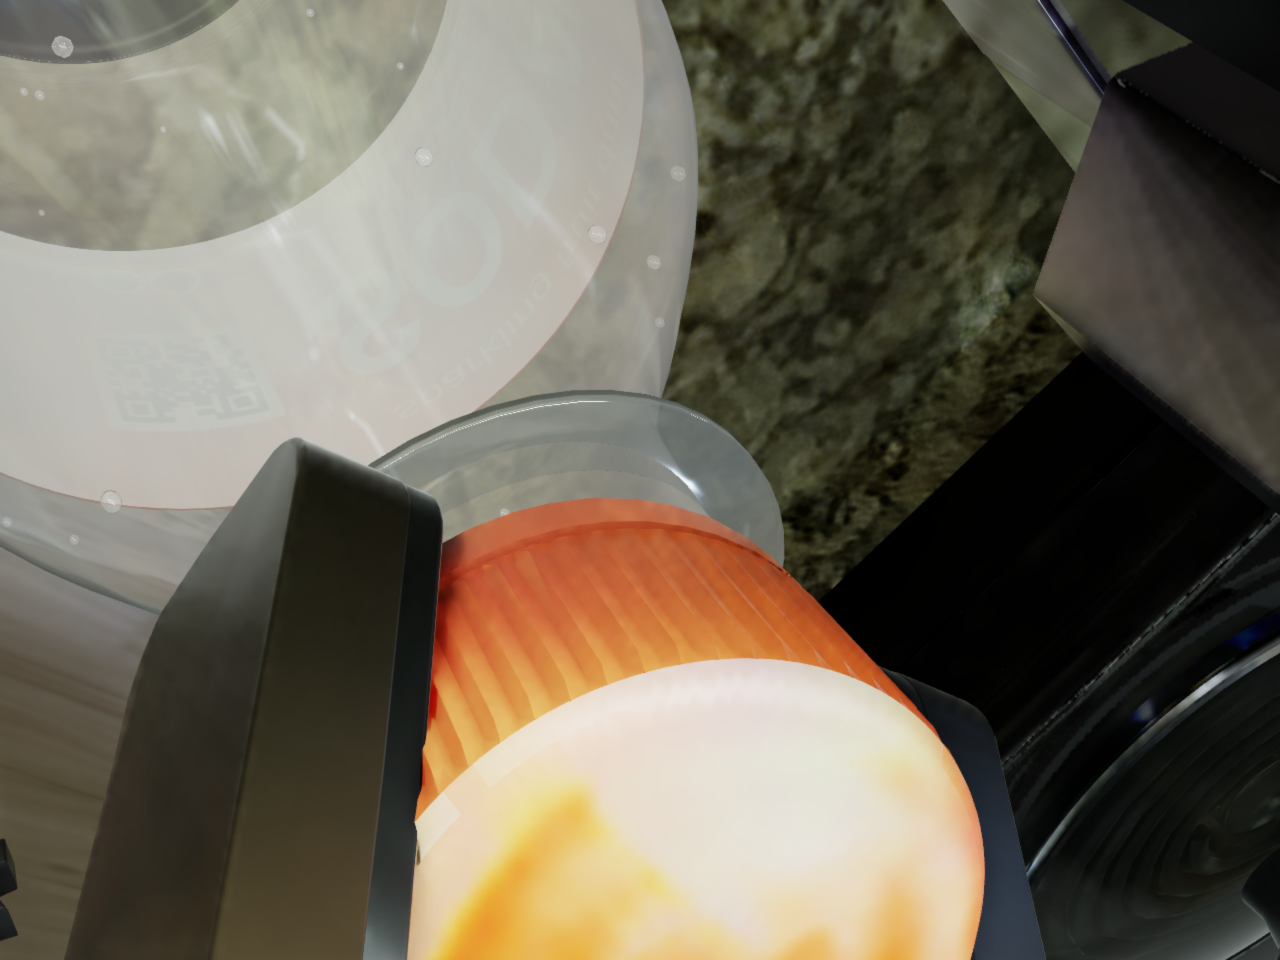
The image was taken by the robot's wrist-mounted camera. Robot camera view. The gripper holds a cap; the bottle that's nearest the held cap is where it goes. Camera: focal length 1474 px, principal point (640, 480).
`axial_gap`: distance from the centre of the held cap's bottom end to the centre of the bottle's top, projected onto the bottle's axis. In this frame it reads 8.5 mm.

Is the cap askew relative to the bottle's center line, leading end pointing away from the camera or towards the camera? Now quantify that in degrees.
Away, 19°
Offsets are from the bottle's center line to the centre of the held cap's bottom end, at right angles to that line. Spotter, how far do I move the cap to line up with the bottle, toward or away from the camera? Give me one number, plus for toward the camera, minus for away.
-1 mm
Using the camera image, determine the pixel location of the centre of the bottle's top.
(527, 654)
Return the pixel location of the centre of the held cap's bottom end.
(573, 768)
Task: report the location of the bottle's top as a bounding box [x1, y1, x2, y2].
[228, 408, 786, 859]
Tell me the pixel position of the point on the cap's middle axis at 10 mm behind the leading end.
(636, 884)
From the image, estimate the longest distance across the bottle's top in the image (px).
603 px
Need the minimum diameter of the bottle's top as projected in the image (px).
385 px
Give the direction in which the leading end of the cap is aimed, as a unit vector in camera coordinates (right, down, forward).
[-0.32, -0.35, 0.88]
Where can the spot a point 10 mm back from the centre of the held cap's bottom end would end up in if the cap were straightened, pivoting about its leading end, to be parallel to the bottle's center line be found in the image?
(659, 925)
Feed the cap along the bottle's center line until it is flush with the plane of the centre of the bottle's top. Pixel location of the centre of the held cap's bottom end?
(511, 655)
